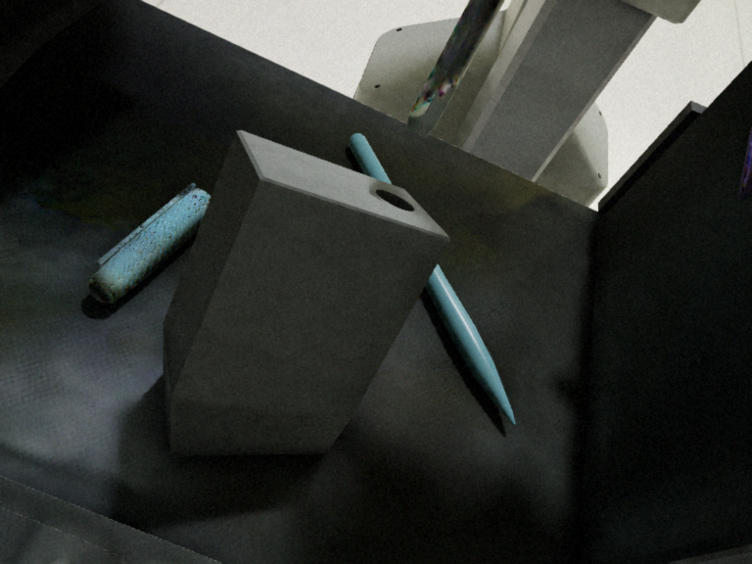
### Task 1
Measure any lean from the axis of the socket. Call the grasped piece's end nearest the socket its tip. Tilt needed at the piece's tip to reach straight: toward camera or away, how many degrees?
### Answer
Away, 7.8°
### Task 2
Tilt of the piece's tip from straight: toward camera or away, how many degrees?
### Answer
Toward, 7.8°
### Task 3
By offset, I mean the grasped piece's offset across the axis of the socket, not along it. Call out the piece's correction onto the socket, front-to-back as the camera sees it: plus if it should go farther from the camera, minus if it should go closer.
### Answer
+4 mm
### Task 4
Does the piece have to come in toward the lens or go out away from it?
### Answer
out
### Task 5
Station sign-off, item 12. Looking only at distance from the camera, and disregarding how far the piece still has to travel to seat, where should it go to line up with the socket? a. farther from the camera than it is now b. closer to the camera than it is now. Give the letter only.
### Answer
a
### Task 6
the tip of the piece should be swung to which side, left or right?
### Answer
right
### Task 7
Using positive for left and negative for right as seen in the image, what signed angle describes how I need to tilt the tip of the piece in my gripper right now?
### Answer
-1.9°
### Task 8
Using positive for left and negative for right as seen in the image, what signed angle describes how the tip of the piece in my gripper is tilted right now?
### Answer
1.9°
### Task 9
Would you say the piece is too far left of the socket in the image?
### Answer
Yes
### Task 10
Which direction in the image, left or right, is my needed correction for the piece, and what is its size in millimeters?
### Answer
Right, 3 mm
